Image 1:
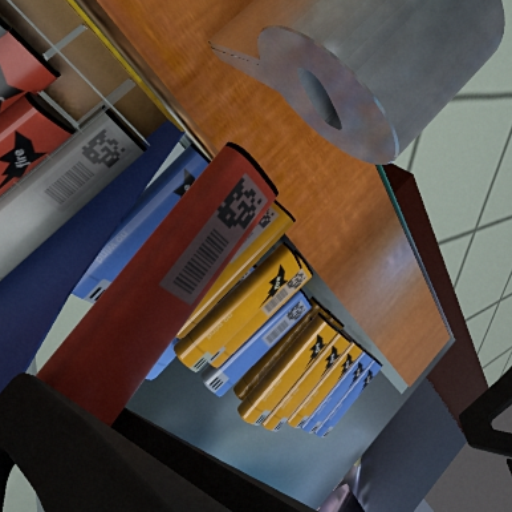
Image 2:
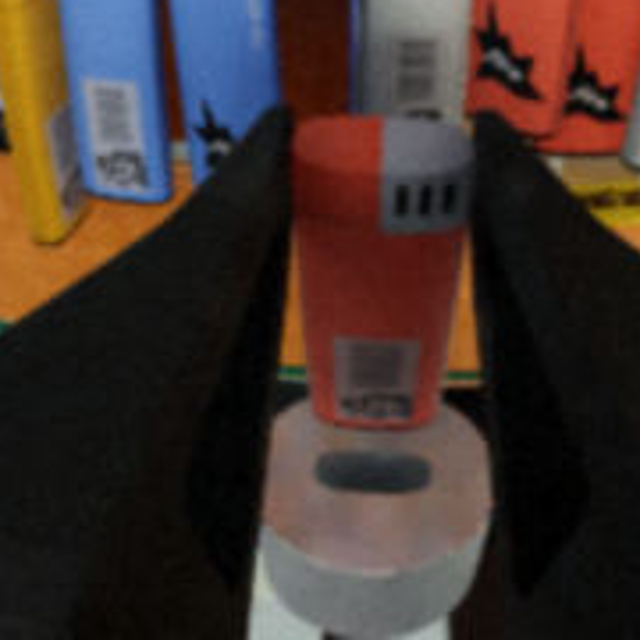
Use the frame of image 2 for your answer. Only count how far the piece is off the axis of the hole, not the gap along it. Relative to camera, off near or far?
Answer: Near
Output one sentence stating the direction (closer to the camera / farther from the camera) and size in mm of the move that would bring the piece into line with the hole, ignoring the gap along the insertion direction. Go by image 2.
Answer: Move it 1.0 mm farther from the camera.
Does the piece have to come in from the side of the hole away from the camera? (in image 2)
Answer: No
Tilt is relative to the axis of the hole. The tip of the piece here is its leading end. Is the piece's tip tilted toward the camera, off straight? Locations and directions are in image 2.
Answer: No.
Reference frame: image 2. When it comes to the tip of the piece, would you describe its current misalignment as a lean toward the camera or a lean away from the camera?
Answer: Away
